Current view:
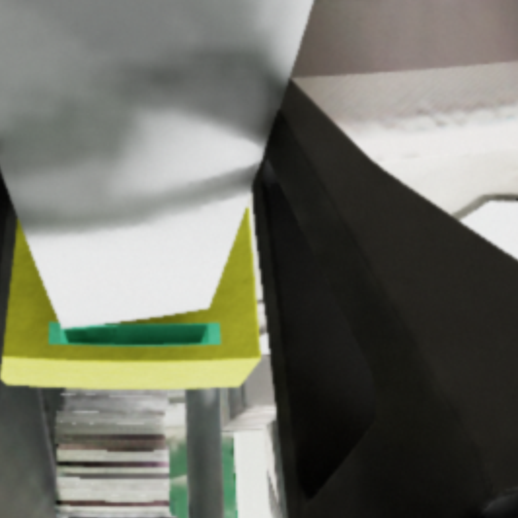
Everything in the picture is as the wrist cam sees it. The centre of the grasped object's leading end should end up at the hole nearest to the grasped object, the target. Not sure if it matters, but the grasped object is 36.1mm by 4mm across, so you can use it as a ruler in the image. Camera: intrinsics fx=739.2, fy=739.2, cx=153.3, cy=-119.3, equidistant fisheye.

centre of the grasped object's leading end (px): [134, 312]
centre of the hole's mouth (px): [134, 335]
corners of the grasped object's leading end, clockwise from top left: [59, 313], [205, 293], [208, 308], [61, 328]
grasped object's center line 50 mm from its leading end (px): [134, 250]
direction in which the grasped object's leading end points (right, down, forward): [-0.02, 0.73, 0.68]
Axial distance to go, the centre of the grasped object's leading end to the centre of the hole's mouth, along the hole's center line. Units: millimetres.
Hard to tell when looking along the axis: probably 0 to 14 mm. A side view would settle it.
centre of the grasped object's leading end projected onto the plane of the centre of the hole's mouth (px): [134, 321]
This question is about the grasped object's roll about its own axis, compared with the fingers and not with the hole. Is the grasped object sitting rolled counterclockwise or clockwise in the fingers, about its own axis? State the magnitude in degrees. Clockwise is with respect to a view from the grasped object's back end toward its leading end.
counterclockwise, 9°
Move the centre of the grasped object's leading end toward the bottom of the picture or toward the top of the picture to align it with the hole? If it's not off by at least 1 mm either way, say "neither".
down
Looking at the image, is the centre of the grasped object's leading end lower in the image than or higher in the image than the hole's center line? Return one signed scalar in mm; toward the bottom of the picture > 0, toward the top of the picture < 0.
-3.9
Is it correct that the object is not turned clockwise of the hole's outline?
Yes
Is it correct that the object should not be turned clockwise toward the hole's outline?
No
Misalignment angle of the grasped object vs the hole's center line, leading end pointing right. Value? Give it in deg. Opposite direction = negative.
0
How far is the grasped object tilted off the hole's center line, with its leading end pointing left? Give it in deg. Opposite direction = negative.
0
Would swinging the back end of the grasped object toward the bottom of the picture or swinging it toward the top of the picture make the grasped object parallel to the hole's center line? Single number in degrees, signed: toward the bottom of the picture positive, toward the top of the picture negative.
-1
